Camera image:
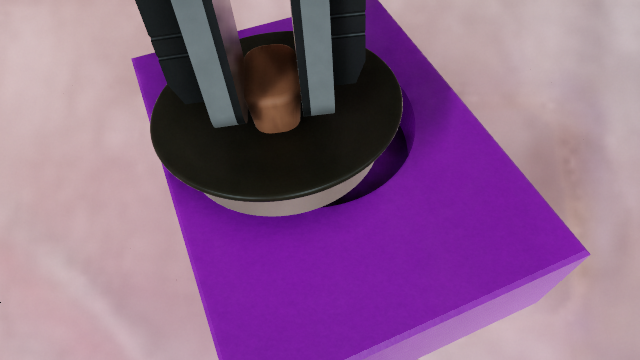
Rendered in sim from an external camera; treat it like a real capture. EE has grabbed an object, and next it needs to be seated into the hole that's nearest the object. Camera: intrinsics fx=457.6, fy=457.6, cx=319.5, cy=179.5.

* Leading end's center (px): (283, 140)
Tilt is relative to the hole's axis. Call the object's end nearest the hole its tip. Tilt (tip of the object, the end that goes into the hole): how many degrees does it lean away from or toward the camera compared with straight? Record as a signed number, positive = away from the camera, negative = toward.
-6°
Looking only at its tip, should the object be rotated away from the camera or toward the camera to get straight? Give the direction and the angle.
Away from the camera, 6°
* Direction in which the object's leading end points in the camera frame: [0.07, 0.65, 0.76]
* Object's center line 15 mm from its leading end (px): (274, 95)
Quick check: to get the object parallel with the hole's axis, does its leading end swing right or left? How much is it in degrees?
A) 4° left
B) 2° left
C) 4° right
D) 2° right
A
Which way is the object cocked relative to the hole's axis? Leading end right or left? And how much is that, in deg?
Right, 4°
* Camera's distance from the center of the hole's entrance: 13.2 cm
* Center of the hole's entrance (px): (308, 117)
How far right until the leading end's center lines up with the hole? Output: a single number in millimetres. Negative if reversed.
7.3
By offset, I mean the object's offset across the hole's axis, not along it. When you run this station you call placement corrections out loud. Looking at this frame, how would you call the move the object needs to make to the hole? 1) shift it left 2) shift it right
2
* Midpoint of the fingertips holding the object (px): (268, 70)
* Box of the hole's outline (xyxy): [201, 47, 415, 207]
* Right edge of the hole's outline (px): (413, 111)
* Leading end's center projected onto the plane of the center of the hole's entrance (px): (284, 151)
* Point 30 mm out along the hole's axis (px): (306, 29)
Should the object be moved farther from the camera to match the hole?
Yes
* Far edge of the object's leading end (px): (281, 81)
